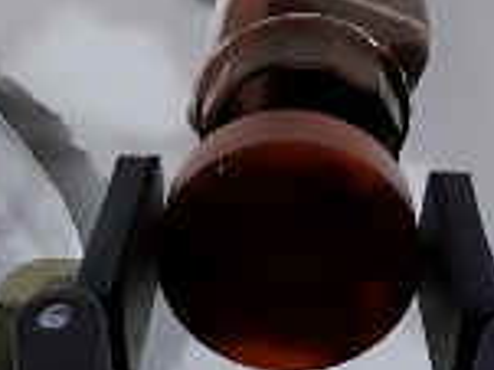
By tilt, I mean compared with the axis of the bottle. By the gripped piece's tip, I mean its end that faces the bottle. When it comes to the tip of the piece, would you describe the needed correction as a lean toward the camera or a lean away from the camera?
Toward
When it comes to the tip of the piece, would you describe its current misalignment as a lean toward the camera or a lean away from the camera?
Away
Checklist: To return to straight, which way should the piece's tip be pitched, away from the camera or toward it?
The tip should be pitched 12.0° toward the camera.
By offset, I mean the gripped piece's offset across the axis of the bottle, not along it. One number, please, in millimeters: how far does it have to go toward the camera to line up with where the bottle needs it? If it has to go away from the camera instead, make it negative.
+6 mm
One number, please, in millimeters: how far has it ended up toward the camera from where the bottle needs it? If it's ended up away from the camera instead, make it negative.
-6 mm
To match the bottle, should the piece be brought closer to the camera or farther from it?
Closer
